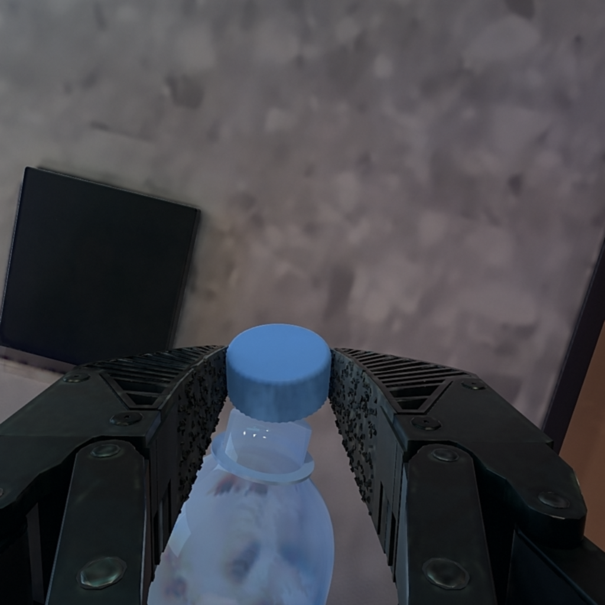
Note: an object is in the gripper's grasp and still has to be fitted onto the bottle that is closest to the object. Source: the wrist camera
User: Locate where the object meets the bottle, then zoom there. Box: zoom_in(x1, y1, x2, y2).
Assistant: zoom_in(210, 340, 360, 490)
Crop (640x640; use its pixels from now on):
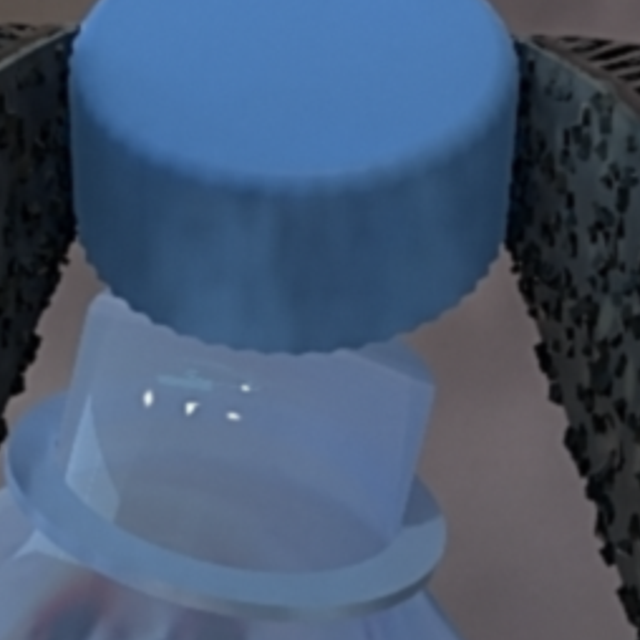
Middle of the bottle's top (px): (262, 347)
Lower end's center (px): (292, 204)
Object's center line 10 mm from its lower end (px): (294, 88)
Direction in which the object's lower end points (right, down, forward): [-0.04, 0.87, 0.48]
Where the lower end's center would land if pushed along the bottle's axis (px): (258, 343)
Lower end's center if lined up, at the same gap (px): (296, 208)
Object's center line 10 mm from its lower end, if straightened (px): (325, 70)

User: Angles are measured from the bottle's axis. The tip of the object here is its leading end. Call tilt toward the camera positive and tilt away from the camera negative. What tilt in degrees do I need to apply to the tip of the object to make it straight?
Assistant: +21°

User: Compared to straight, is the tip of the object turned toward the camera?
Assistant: No

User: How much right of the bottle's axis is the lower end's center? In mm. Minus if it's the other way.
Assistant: -0.3

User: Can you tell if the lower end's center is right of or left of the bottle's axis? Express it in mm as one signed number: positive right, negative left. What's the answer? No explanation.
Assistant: -0.3

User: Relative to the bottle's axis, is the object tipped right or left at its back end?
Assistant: Left

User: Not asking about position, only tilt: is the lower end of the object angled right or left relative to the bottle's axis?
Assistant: Right
